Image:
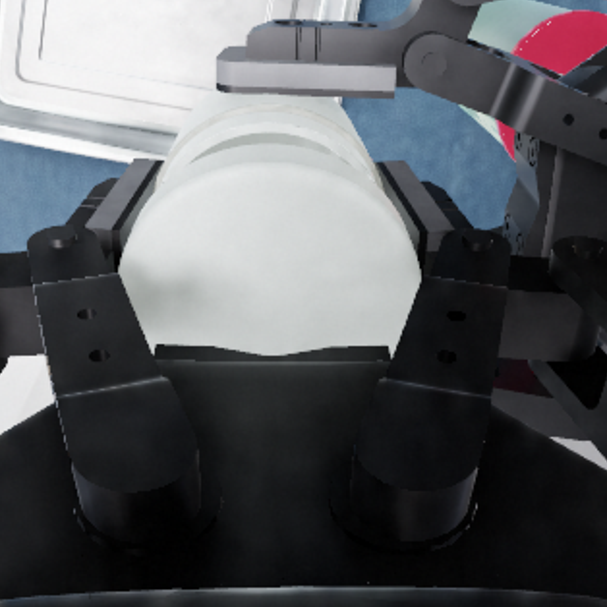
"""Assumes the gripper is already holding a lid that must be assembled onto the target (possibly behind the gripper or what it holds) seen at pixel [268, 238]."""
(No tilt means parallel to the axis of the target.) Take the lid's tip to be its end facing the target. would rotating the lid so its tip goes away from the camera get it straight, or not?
yes

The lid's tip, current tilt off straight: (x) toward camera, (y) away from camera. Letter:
x

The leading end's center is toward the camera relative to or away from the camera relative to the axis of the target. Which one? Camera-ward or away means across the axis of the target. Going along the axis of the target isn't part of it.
Away
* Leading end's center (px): (269,278)
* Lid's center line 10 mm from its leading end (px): (269,307)
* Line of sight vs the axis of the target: 24°
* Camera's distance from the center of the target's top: 13.4 cm
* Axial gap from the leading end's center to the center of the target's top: 5.4 mm
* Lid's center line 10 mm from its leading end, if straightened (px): (269,305)
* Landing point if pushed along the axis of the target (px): (269,265)
